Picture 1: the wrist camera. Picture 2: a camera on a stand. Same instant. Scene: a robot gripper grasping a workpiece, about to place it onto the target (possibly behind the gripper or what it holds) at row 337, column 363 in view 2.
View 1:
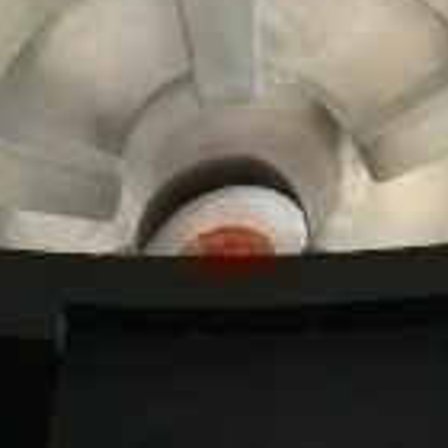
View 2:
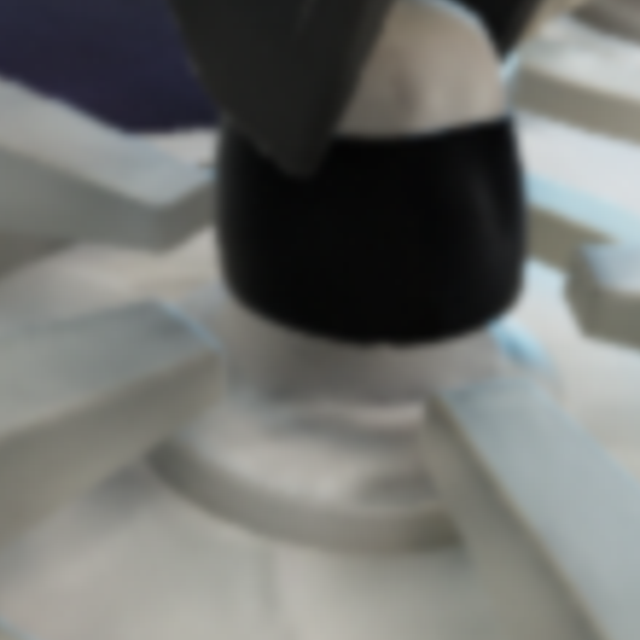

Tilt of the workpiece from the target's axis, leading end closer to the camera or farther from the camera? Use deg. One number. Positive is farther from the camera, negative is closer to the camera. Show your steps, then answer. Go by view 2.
If it were straight, the workpiece would be seen about 60° from end-on
It's seen about 68° from end-on
Its rear end leans 68 - 60 = 8° farther from the camera, so its leading end points closer to the camera
Answer: -8
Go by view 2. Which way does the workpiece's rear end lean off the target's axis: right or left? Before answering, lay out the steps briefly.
Leading end at (364, 284)
20 mm back along its center line: (364, 85)
If it were straight, that would be at (385, 97)
The difference has a component of 22.8 px left
At about 10.79 px/mm, that's 22.8 / 10.79 = 2.1 mm
Its rear end leans asin(2.1 / 20) = 6° that way, so its leading end points right
Answer: Left
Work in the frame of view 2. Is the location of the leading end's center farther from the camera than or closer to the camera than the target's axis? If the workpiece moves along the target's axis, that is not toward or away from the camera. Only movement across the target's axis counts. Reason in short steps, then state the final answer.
View 2: leading end at (364, 284), target at (363, 337)
View 1: leading end at (215, 233), target at (242, 196)
Let g be the gap along the axis, d the offset away from view 2's camera, and s the offset to the right in view 2
s ≈ -0.5 mm
In view 2 it looks 5.3 mm out along the axis: 0.84 g + 0.54 d = 5.3
In view 1 it looks -5.8 mm across the axis (right is positive): 0.89 d + 0.45 s = -5.8
Solving: g = 10.3 mm, d = -6.3 mm
Answer: Closer
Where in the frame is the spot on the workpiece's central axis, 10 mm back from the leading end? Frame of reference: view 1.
(220, 250)
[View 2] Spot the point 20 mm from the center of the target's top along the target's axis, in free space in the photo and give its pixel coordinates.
(382, 171)
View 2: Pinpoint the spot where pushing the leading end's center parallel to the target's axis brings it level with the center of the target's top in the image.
(355, 368)
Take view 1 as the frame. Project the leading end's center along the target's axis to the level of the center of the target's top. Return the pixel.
(214, 210)
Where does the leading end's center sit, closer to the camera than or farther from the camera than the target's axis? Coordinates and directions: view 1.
Farther
